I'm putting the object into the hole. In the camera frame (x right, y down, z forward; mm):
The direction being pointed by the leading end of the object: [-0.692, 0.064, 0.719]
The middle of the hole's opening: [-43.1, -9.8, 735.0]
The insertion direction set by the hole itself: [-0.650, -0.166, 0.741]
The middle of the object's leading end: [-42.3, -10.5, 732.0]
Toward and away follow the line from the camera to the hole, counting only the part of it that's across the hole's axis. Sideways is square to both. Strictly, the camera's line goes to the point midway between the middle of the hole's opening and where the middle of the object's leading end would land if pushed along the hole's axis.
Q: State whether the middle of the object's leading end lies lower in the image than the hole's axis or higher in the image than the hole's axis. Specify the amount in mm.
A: higher, 0.9 mm
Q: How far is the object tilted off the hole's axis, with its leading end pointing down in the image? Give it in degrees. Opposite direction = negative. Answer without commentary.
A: 13
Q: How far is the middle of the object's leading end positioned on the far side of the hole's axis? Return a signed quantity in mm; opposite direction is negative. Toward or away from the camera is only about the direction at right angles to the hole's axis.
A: -1.6
